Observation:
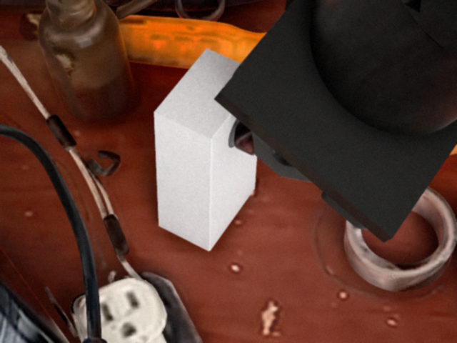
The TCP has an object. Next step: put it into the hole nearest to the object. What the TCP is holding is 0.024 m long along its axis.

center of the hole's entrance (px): (240, 126)
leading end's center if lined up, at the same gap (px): (244, 127)

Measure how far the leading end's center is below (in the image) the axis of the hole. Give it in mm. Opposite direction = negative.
0.5
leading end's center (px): (242, 128)

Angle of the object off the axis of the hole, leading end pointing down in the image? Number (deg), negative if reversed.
-1

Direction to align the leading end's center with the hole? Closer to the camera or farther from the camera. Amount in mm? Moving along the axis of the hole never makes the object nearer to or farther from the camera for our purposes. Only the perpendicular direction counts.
farther, 1.6 mm
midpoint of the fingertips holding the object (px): (277, 146)
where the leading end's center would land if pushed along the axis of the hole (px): (238, 126)

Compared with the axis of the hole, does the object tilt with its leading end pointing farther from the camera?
yes
